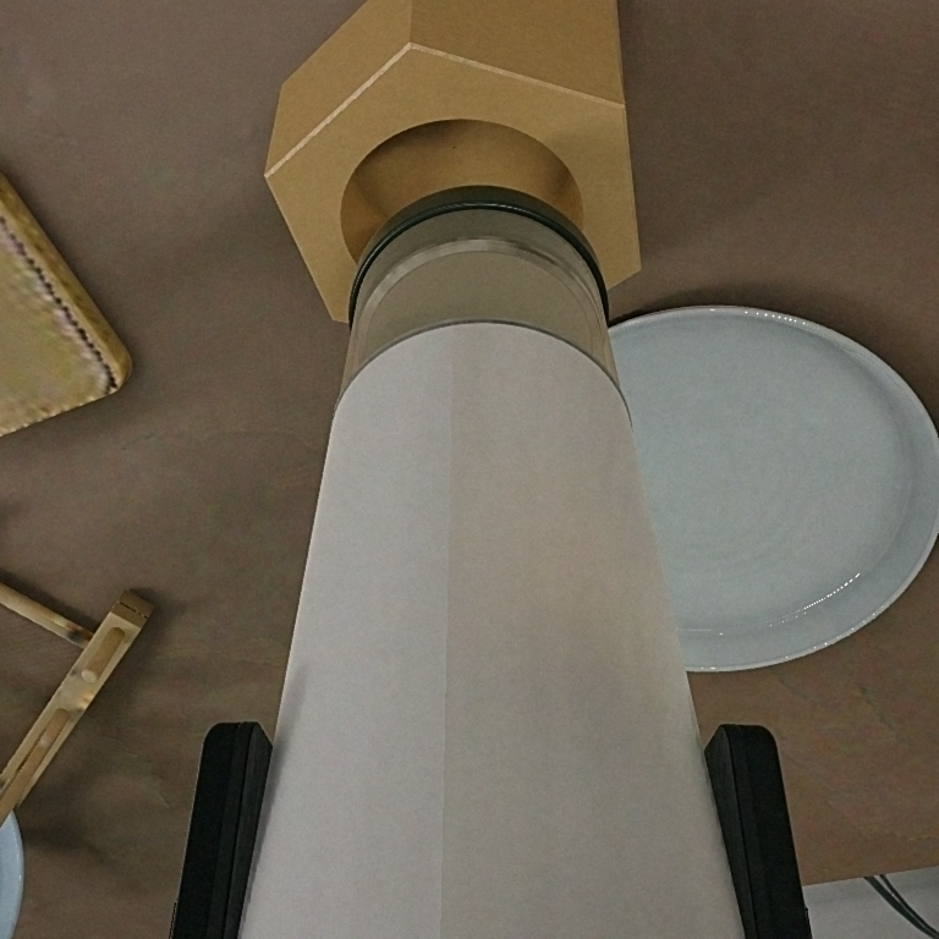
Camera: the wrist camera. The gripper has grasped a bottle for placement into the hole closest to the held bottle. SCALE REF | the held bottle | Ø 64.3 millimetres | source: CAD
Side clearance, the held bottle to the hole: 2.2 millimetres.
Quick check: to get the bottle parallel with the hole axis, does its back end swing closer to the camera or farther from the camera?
farther

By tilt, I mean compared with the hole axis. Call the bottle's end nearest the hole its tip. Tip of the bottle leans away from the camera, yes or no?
Yes

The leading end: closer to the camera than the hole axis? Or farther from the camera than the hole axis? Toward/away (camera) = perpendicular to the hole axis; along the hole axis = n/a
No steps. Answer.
closer

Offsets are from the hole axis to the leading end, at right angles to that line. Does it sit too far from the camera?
No.

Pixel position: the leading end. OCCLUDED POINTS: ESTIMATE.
(478, 301)

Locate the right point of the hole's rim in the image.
(583, 226)

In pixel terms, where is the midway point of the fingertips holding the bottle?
(487, 710)

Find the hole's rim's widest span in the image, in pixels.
243 px

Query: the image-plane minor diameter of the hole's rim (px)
194 px

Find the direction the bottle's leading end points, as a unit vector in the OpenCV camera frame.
[0.00, -0.63, 0.78]

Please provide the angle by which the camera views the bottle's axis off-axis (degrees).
29°

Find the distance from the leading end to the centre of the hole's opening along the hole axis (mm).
36 mm

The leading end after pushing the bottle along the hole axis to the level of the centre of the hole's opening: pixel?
(477, 210)
